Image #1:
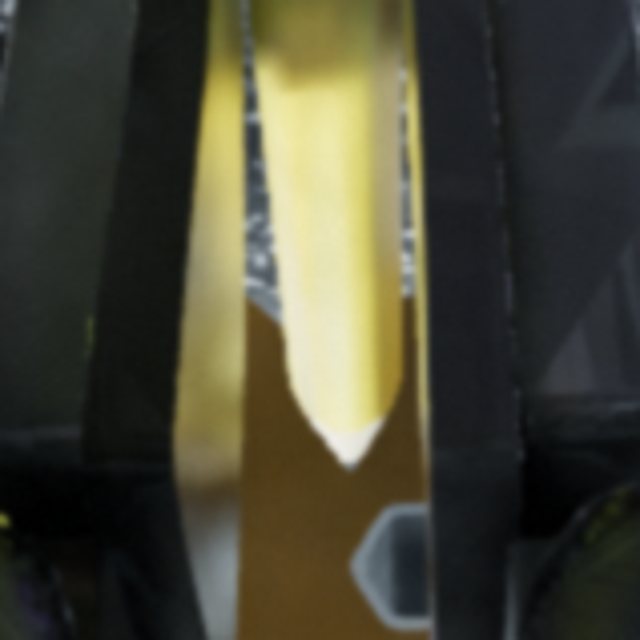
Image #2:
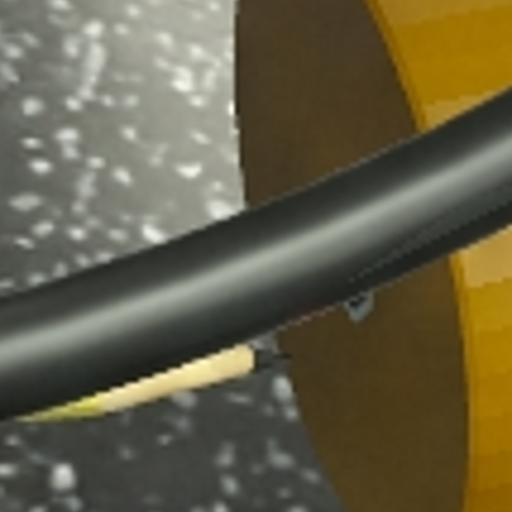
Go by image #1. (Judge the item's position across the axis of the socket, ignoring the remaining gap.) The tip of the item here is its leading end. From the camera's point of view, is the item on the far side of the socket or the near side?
The far side
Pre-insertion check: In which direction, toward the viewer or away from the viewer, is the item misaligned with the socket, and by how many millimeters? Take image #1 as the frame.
Away from the viewer, 4.4 mm
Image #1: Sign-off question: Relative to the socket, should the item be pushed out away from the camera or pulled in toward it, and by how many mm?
In toward the camera, 4.4 mm
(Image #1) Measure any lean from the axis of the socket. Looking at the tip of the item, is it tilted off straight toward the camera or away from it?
Away
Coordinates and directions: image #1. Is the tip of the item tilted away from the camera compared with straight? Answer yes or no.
yes
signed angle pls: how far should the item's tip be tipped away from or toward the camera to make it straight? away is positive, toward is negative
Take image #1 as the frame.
-14°
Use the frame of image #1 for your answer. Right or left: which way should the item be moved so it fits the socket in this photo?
right
